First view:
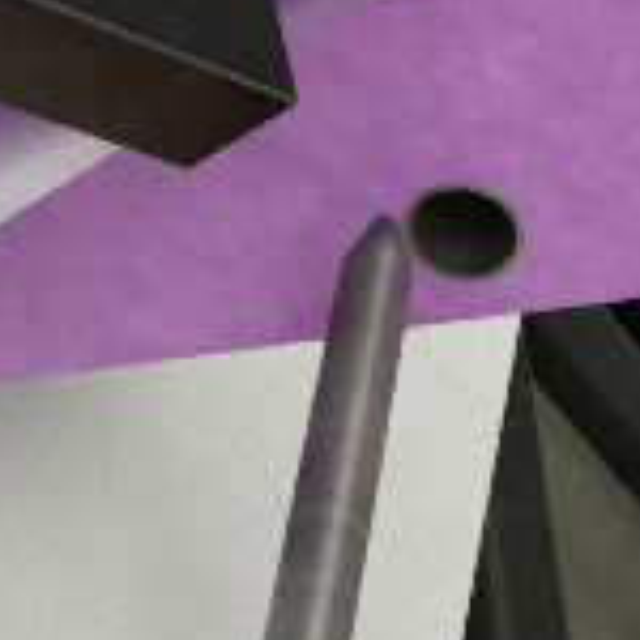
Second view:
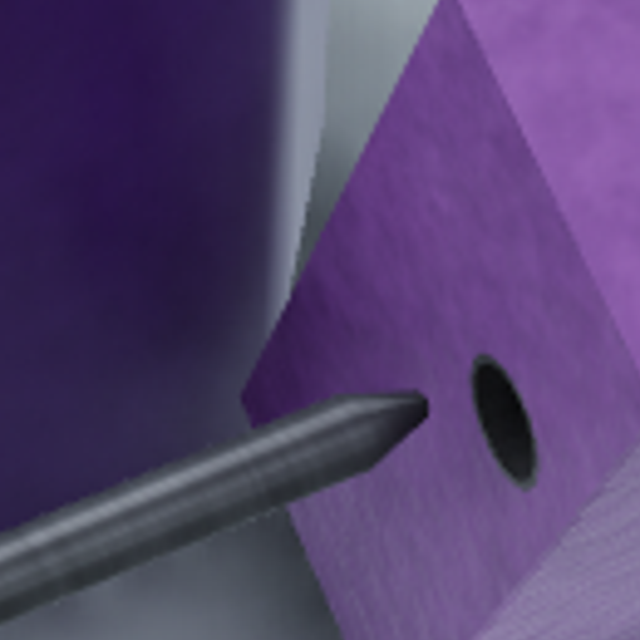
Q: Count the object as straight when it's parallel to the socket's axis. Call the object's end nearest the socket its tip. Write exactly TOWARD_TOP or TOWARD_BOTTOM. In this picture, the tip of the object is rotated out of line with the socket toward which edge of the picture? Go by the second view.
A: TOWARD_TOP
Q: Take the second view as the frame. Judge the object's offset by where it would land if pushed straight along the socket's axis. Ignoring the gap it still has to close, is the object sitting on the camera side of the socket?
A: No
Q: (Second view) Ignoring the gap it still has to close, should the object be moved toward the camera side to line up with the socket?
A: Yes
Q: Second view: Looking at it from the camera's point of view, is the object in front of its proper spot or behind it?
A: behind
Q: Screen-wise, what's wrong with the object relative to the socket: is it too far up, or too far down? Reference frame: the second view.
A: It's too far up on the screen.
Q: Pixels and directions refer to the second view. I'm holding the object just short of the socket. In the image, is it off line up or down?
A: up
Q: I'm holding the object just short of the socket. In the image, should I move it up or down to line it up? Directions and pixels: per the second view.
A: down
